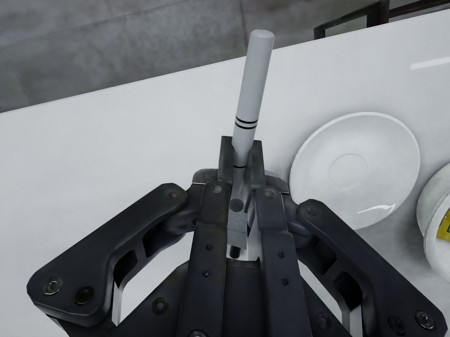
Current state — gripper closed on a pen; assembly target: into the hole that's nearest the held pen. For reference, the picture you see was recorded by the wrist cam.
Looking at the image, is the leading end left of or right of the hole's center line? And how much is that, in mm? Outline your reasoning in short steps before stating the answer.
Leading end at (231, 198), hole at (236, 205)
Gap along the axis ≈ 6.2 mm
Pushed straight in, it lands at (230, 203)
Its miss has a component of 6.5 px left
Scale that way ≈ 1.46 px/mm
Offset = 6.5 / 1.46 = 4.5 mm
Answer: left, 4.5 mm
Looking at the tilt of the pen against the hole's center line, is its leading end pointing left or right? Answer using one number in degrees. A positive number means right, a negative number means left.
4
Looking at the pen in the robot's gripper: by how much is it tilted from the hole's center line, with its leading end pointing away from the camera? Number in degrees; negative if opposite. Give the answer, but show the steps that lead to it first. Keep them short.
Leading end at (231, 198)
50 mm back along its center line: (242, 137)
If it were straight, that would be at (245, 149)
The difference has a component of 12.2 px farther from the camera
At about 1.38 px/mm, that's 12.2 / 1.38 = 8.8 mm
Its tail end leans asin(8.8 / 50) = 10° that way, so its leading end points closer to the camera
Answer: -10
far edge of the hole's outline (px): (238, 198)
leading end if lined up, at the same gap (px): (237, 200)
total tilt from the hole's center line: 11 deg
